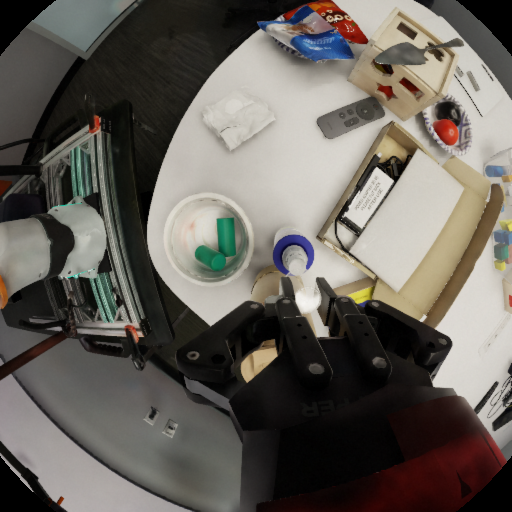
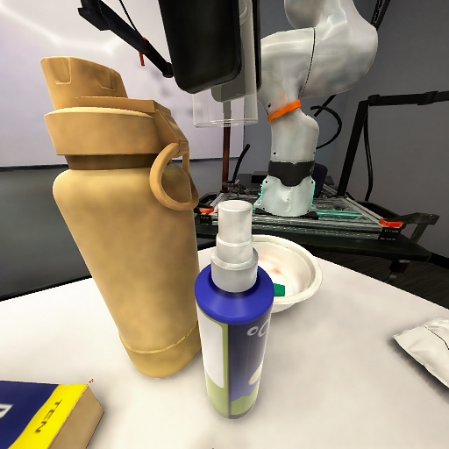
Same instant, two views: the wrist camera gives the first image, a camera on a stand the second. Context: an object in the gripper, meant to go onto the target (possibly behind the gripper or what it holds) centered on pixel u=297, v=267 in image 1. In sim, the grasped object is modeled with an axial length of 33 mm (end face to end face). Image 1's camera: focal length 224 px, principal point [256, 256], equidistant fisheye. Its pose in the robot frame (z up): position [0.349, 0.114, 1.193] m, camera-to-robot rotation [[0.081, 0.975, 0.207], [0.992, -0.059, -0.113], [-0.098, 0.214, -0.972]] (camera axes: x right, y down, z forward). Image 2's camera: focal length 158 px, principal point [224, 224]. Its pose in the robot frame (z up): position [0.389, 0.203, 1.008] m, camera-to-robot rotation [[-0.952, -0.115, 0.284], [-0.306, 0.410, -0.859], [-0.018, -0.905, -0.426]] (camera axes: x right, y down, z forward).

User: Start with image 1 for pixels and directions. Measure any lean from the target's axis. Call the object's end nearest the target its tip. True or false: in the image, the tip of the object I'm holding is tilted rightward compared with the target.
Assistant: False
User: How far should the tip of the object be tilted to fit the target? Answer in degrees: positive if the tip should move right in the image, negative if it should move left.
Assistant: +3.9°
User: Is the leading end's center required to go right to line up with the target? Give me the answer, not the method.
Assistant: Yes
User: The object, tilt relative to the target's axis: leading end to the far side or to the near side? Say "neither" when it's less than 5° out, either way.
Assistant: neither
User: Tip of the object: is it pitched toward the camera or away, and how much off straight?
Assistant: Toward, 2.2°
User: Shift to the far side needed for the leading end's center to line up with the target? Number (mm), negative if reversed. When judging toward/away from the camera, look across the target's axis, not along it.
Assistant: -4.5
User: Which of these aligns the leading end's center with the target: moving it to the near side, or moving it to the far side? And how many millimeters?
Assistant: 4.5 mm to the near side
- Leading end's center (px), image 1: [299, 284]
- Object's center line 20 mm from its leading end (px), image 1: [303, 293]
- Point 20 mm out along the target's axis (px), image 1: [299, 273]
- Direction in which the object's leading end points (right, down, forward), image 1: [0.02, -0.23, 0.97]
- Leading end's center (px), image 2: [225, 125]
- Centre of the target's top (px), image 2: [235, 204]
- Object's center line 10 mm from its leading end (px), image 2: [224, 95]
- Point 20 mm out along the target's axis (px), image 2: [235, 162]
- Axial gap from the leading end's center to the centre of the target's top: 34.8 mm
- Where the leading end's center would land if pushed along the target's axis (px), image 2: [226, 203]
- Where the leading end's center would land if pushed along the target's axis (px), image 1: [296, 272]
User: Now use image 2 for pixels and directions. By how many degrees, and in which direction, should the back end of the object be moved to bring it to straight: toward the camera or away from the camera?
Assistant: 3.8°, away from the camera
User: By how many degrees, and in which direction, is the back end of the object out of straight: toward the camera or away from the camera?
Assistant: 3.8°, toward the camera
